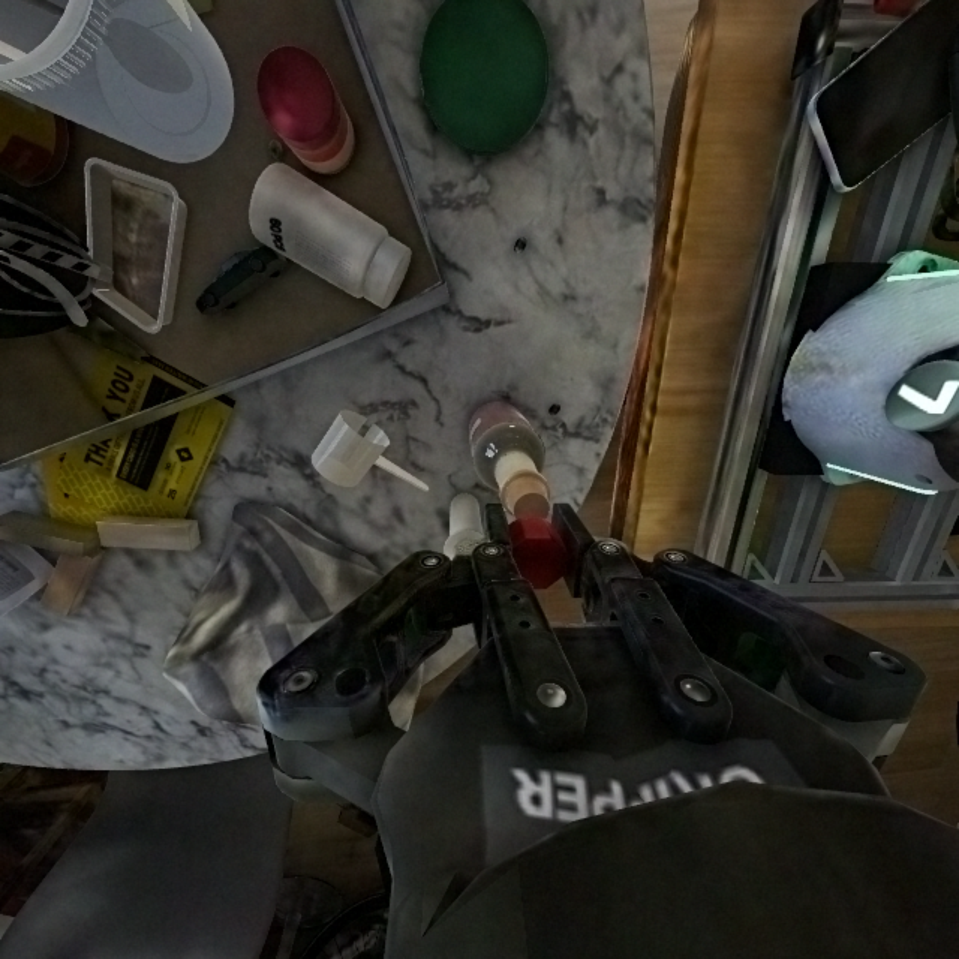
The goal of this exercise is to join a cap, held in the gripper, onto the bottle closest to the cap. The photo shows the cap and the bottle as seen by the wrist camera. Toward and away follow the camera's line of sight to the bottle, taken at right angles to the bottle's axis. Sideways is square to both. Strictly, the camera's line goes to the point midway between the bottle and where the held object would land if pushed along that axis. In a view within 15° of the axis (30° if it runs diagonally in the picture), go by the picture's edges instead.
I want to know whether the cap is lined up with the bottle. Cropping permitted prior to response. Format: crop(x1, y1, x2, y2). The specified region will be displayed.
crop(450, 440, 600, 590)
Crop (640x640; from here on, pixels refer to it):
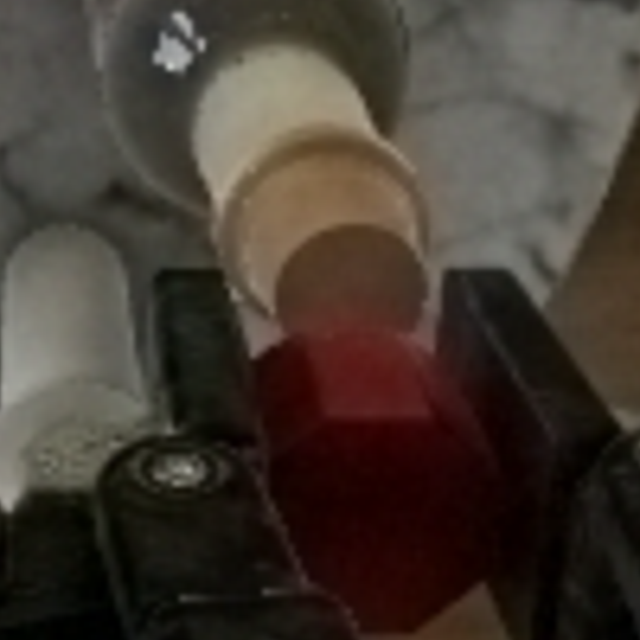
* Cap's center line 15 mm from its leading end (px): [369, 532]

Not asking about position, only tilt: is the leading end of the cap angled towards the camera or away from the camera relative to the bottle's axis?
Towards
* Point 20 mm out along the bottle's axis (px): [385, 376]
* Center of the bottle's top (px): [350, 296]

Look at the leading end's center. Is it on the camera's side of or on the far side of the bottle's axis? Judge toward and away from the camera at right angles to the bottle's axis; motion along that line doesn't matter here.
Camera's side

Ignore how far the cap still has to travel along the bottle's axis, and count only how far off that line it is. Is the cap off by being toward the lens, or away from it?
Toward the lens, 4 mm.
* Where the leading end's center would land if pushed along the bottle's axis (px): [286, 286]
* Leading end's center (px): [339, 434]

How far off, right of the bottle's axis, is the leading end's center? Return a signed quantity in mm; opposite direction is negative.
-6

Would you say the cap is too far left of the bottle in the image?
Yes
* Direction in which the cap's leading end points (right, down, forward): [-0.06, -0.42, 0.91]
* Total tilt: 5.0 degrees
